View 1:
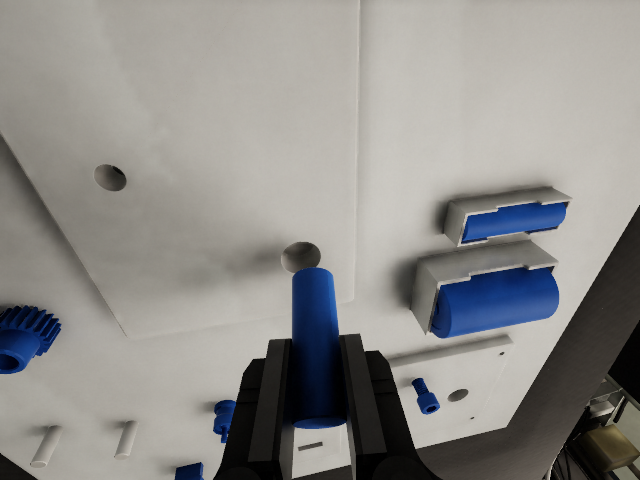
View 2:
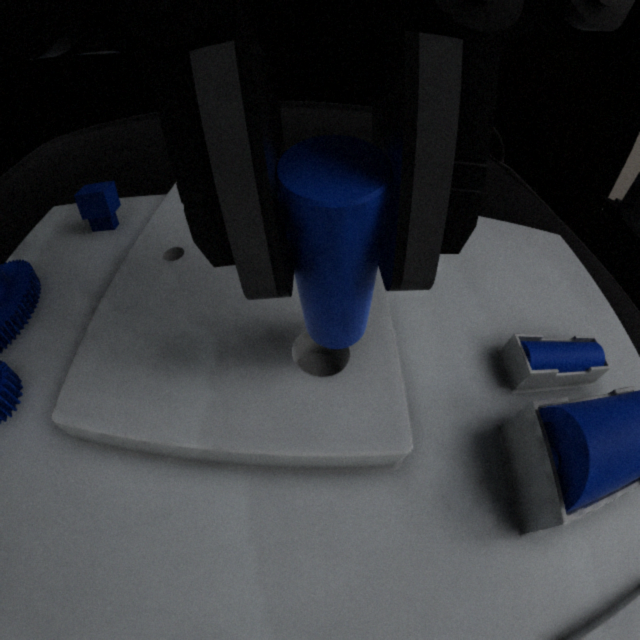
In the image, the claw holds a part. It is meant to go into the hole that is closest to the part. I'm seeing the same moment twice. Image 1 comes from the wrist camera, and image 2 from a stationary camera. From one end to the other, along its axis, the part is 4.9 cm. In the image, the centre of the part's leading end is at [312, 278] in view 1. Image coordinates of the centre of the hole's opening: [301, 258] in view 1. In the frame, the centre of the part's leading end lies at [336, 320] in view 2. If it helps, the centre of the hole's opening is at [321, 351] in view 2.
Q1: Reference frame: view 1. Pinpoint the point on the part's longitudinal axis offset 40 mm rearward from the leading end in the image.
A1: [318, 388]
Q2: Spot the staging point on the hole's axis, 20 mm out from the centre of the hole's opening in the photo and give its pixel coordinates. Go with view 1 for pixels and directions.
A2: [308, 290]
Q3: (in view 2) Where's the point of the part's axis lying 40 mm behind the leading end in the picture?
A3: [334, 210]
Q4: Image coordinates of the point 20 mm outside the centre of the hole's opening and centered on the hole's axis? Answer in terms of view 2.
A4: [328, 305]
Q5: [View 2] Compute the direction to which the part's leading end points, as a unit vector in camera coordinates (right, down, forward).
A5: [0.05, 0.43, 0.90]
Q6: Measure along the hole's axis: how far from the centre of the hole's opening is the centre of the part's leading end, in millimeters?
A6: 14 mm
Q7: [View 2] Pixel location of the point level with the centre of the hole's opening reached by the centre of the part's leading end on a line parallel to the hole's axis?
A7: [330, 351]
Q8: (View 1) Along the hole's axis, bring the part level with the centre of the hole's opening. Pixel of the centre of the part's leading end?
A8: [307, 257]
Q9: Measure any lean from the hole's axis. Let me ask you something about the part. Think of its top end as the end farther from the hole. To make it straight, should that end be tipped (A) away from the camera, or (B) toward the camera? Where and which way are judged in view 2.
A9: A
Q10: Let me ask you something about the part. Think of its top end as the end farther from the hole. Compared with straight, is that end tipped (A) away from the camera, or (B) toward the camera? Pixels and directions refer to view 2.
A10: B
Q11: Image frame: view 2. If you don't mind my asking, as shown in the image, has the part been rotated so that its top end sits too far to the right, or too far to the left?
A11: Its top end sits 5.2° too far to the left.
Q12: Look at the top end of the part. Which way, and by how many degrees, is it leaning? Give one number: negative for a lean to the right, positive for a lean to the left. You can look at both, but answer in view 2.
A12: +5.2°
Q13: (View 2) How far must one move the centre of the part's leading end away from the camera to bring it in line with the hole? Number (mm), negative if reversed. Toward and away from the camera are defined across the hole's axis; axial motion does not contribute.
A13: -1
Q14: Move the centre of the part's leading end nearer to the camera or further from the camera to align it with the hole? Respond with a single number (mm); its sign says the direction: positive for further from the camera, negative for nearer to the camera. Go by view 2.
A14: -1
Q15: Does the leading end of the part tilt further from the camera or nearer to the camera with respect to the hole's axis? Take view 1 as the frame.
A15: nearer
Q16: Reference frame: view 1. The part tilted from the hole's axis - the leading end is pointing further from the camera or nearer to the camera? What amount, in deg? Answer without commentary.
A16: nearer, 14.1°
